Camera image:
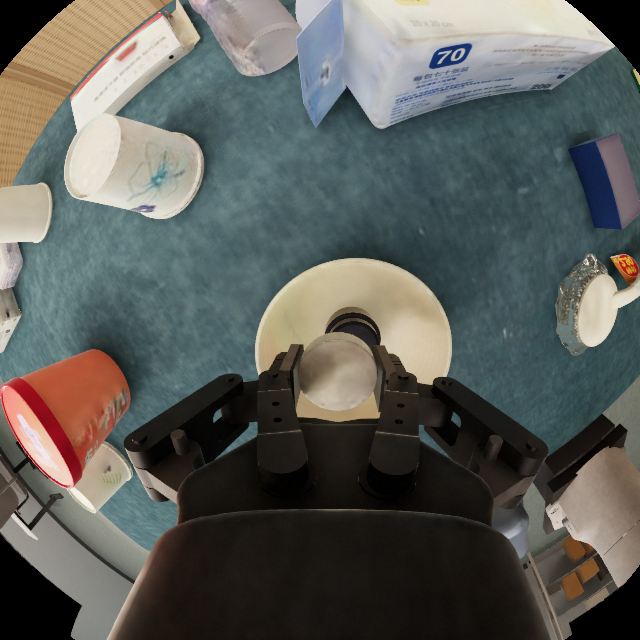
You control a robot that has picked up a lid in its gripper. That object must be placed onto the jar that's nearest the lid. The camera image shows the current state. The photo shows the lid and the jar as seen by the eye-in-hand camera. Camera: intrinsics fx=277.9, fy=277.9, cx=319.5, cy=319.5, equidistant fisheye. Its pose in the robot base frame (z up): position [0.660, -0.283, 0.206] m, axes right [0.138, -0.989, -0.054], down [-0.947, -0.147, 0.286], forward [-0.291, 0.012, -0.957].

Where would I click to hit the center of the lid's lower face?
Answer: (337, 367)
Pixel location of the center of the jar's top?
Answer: (353, 347)
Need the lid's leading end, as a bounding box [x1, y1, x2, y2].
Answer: [300, 331, 374, 398]
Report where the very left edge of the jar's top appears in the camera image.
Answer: (327, 349)
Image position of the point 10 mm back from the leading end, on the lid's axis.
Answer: (337, 375)
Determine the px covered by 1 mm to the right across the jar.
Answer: 1.5
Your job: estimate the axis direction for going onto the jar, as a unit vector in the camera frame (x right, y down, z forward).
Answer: [0.05, -0.29, 0.96]
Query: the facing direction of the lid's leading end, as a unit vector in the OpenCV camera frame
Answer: [0.06, -0.27, 0.96]
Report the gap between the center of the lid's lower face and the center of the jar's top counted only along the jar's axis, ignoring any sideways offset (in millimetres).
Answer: 34.2 mm
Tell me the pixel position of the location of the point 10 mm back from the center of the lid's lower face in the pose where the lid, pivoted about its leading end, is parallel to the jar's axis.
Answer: (337, 376)
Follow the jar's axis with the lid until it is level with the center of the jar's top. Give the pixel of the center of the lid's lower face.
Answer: (337, 343)
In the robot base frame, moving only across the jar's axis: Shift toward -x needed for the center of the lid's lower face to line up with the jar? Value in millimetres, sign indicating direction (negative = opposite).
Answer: 0.8
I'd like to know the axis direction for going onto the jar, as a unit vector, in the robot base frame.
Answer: [0.00, 0.00, -1.00]
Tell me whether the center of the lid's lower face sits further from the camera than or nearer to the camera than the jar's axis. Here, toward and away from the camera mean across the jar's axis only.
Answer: Nearer
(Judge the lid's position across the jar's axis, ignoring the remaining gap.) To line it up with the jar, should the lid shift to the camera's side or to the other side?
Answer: the other side
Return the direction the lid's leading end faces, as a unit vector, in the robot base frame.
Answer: [-0.02, 0.00, -1.00]
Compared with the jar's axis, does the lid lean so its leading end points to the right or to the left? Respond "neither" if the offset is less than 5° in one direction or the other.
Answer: neither
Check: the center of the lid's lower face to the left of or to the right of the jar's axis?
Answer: Left
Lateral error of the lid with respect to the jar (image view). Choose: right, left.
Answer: Left
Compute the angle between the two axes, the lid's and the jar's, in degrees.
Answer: 1°
